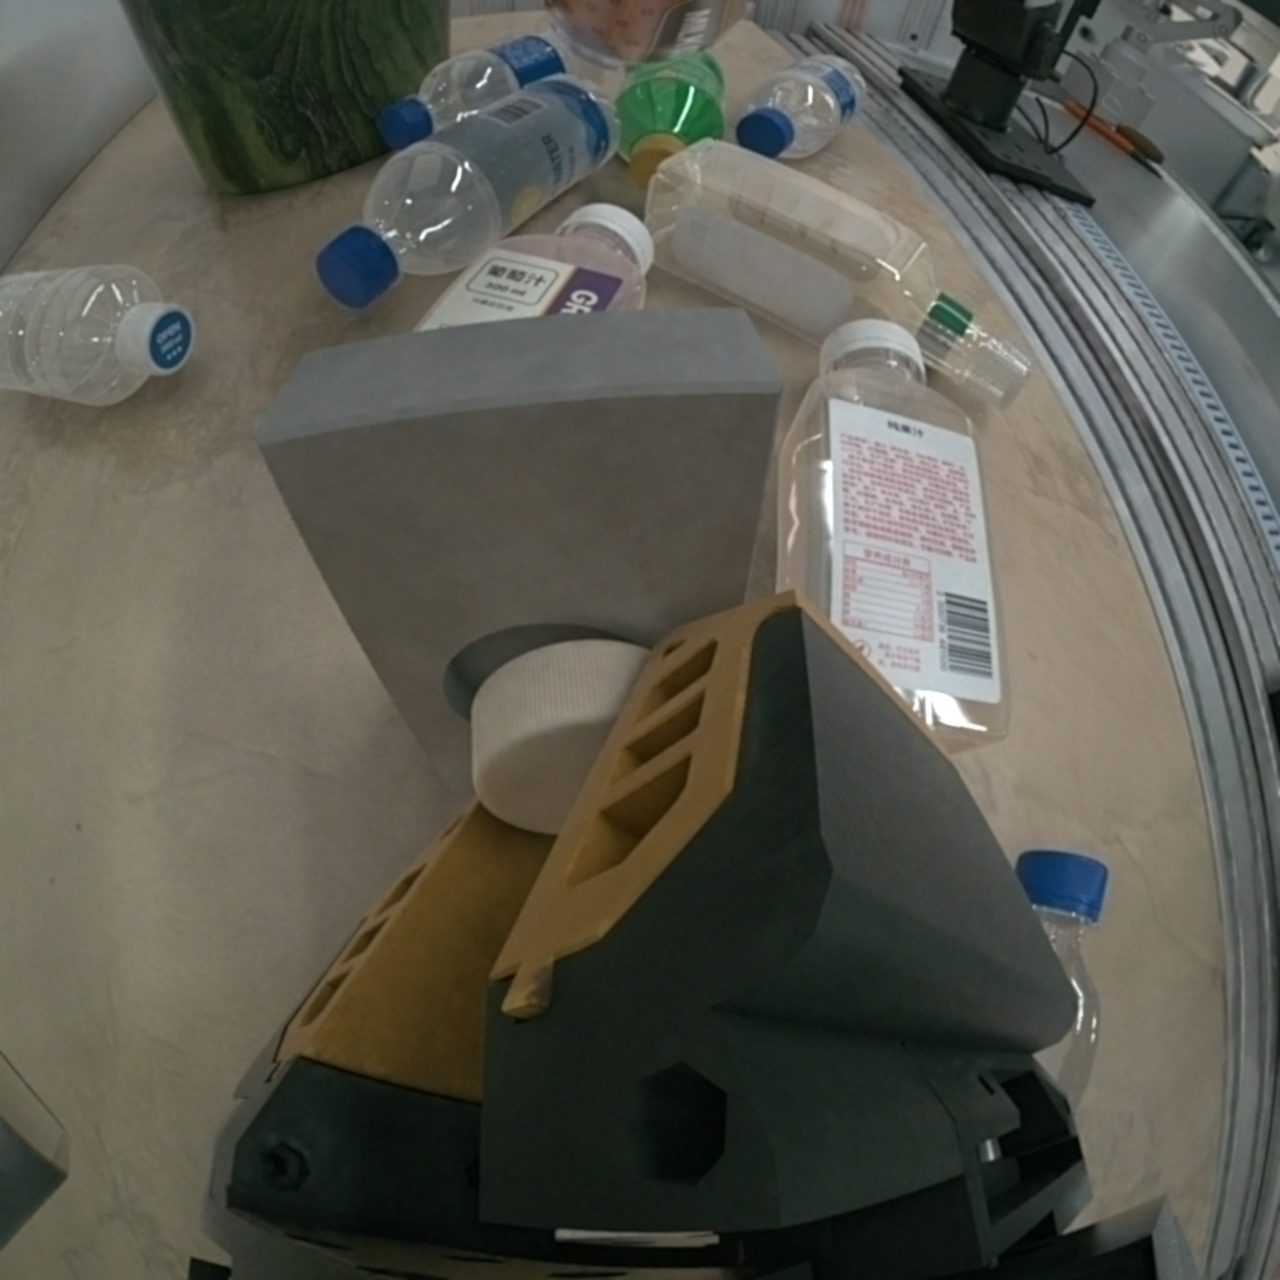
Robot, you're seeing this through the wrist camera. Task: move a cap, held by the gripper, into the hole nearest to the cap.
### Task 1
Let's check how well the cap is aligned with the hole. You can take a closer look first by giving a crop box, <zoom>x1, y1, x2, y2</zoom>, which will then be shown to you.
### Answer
<zoom>300, 410, 850, 960</zoom>
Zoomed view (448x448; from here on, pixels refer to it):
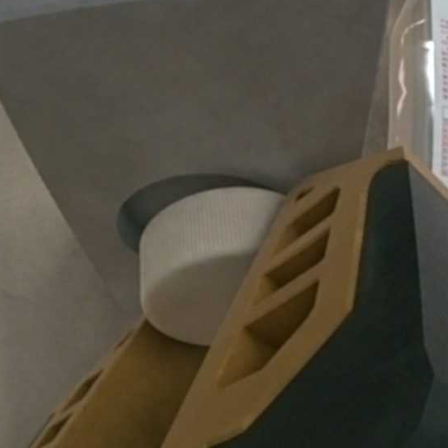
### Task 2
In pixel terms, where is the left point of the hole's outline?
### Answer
(117, 230)
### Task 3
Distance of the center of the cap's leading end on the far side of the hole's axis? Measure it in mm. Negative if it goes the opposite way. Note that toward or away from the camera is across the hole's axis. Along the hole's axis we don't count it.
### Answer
0.4
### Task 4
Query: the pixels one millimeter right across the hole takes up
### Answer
4.9
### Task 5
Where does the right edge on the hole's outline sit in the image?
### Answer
(294, 227)
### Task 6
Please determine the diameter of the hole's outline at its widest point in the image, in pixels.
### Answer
178
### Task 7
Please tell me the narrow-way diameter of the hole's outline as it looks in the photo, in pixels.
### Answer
97
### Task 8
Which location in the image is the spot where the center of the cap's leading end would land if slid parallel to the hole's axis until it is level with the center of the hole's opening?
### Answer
(229, 229)
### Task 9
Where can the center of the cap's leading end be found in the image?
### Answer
(230, 248)
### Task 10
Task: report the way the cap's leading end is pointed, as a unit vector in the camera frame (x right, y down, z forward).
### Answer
[-0.15, -0.73, 0.67]
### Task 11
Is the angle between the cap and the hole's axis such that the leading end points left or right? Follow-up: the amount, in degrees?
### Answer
3 degrees left
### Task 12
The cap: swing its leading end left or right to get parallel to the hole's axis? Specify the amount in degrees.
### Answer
3 degrees right
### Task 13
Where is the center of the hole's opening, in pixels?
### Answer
(205, 229)
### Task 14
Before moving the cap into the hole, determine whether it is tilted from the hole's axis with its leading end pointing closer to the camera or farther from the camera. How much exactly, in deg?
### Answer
6 degrees farther
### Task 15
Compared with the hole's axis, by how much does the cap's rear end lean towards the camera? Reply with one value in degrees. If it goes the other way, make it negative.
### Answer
6
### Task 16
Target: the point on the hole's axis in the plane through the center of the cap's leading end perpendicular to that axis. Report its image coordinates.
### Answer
(205, 247)
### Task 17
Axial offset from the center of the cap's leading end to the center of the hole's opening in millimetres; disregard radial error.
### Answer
4.4 mm
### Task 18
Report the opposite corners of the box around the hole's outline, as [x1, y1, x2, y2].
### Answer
[116, 173, 294, 271]
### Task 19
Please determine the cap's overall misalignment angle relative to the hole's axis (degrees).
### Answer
7
